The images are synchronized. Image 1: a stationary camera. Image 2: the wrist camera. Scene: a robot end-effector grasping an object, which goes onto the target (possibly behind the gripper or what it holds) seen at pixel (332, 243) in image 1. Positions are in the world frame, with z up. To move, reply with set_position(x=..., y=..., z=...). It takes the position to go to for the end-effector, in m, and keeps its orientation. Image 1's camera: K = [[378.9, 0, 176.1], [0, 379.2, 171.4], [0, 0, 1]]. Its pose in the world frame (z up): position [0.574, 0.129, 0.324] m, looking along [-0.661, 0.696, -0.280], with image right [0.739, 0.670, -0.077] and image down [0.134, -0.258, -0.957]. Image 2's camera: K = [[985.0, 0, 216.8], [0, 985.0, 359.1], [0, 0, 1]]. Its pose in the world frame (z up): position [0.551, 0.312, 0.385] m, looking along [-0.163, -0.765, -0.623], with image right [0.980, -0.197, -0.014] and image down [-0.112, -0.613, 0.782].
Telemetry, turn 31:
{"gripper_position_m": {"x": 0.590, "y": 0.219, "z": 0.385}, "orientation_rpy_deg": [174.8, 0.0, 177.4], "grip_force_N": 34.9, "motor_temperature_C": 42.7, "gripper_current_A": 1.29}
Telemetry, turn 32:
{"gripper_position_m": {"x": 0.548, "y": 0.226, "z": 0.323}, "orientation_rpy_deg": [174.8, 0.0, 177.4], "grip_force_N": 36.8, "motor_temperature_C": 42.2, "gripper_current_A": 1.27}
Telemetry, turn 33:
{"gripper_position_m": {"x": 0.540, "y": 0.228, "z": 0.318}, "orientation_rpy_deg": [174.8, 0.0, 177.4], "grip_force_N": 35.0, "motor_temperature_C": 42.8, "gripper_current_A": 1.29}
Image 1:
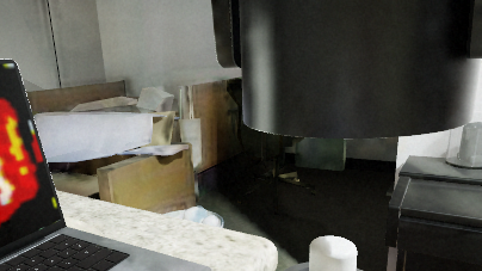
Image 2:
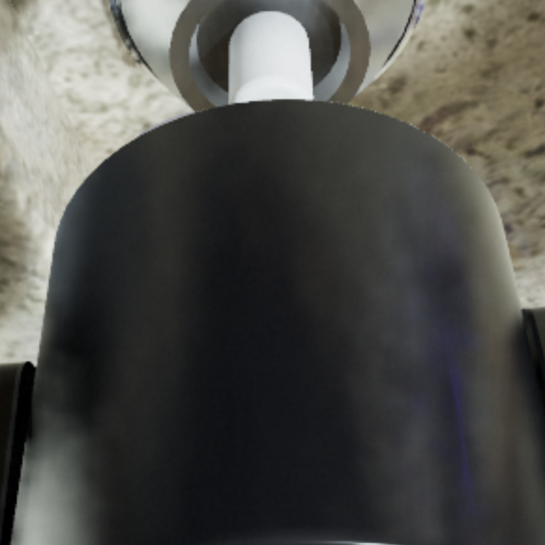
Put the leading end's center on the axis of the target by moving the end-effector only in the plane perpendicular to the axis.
set_position(x=0.539, y=0.224, z=0.318)
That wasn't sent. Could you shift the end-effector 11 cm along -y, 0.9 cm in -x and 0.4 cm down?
set_position(x=0.531, y=0.118, z=0.314)
